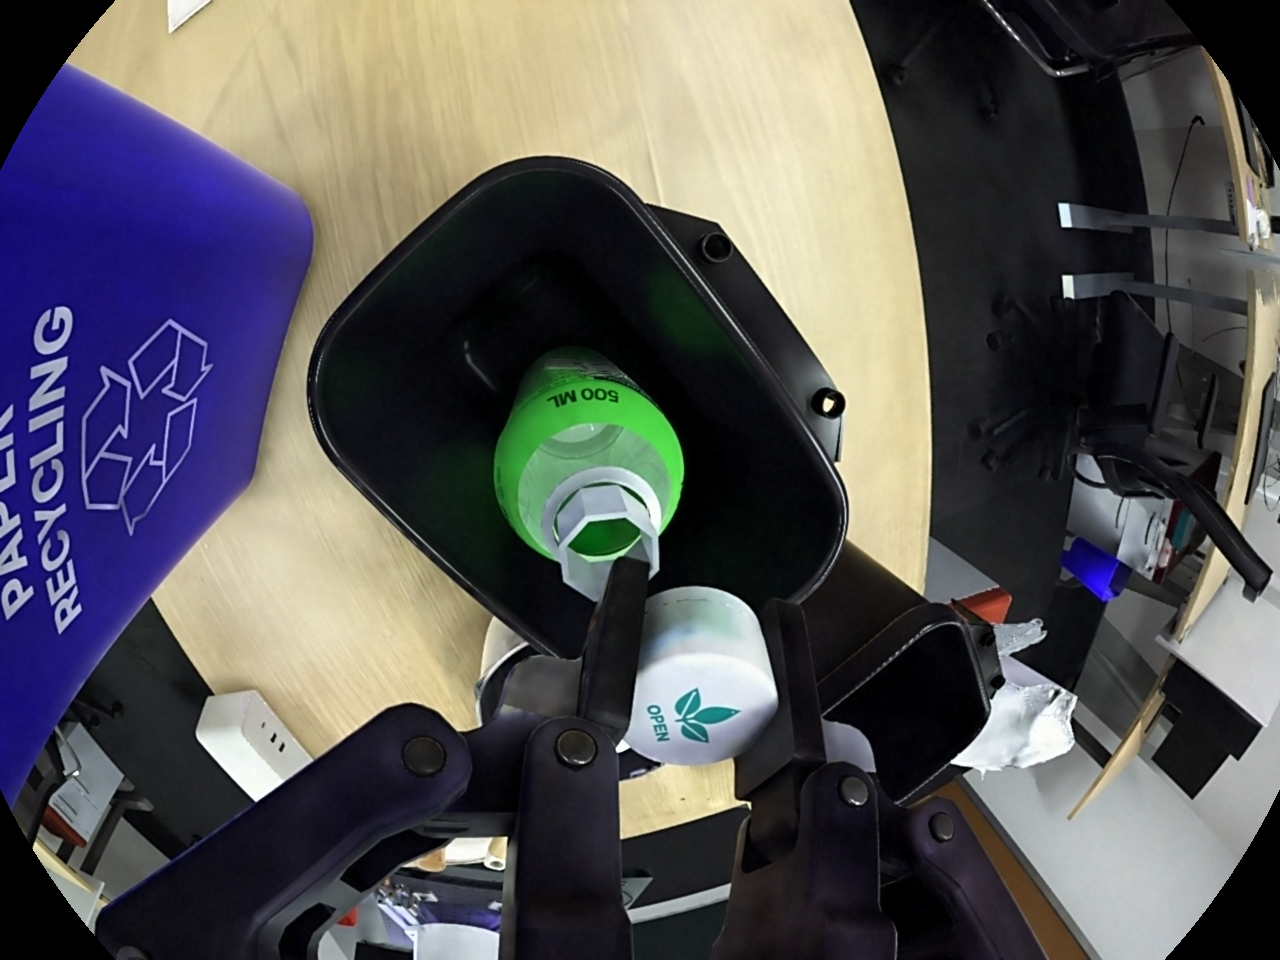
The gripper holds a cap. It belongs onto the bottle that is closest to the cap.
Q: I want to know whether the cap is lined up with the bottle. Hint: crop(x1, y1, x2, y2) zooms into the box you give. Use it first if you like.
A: crop(530, 400, 880, 750)
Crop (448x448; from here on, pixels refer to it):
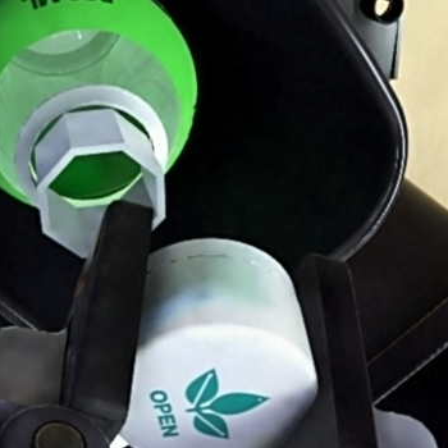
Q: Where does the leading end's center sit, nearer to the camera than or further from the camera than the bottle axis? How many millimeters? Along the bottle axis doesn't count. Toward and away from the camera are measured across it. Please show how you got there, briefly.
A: Leading end at [204, 313], bottle at [102, 202]
Gap along the axis ≈ 22.5 mm
Pushed straight on, it lands at [173, 241]
Its miss has a component of 59.2 px further from the camera
Scale that way ≈ 4.55 px/mm
Offset = 59.2 / 4.55 = 13.0 mm
Final answer: Further, 13.0 mm
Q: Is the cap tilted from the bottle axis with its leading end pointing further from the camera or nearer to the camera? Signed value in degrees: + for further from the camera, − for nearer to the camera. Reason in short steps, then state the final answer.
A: If it were straight, the cap would be seen about 42° from end-on
It's seen about 39° from end-on
Its back end leans 42 - 39 = 3° nearer to the camera, so its leading end points further from the camera
Final answer: 3
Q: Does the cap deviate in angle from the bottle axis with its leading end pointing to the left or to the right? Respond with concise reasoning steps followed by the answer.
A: Leading end at [204, 313]
20 mm back along its center line: [211, 403]
If it were straight, that would be at [242, 401]
The difference has a component of 29.3 px to the left
At about 7.38 px/mm, that's 29.3 / 7.38 = 4.0 mm
Its back end leans asin(4.0 / 20) = 12° that way, so its leading end points to the right
Final answer: Right
